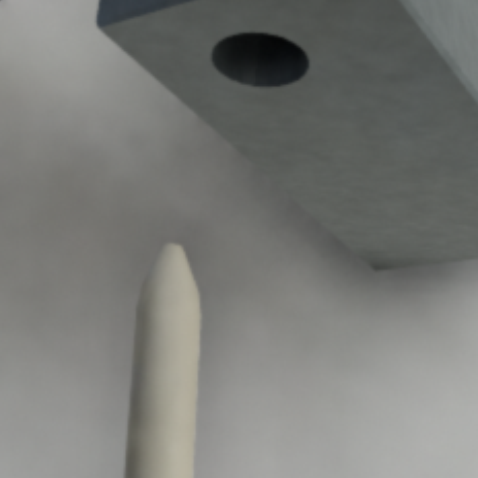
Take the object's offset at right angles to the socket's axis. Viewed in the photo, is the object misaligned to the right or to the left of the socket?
Left

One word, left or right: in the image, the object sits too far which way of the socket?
left

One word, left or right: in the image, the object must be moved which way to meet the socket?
right

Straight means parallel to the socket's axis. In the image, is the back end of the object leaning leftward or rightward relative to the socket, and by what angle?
Rightward, 5°

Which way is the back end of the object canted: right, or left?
It's canted right.

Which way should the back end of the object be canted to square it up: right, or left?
It should be canted left.

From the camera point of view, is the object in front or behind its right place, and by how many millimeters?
Behind, 4.5 mm
